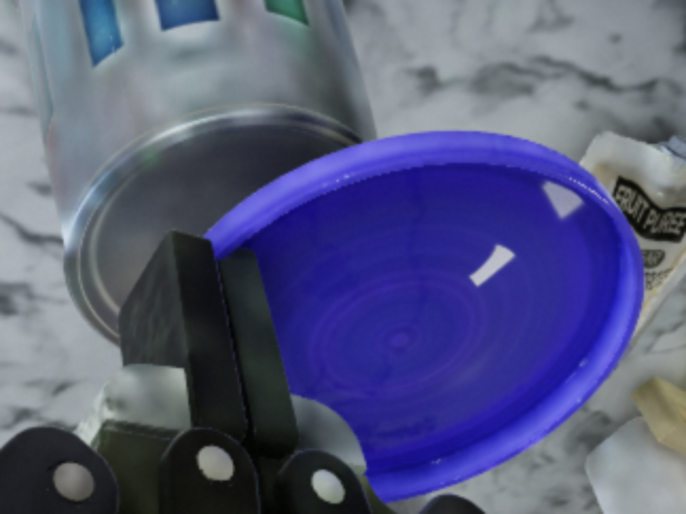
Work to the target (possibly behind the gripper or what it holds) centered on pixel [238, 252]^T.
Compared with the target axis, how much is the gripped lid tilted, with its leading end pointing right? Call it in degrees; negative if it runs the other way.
0.7

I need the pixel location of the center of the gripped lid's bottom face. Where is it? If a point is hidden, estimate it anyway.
[393, 323]

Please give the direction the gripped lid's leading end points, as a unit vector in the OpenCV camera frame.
[-0.18, -0.54, 0.82]

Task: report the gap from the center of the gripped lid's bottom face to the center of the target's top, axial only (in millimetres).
23 mm

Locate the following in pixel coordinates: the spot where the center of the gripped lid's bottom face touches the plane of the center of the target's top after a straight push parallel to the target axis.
[357, 234]
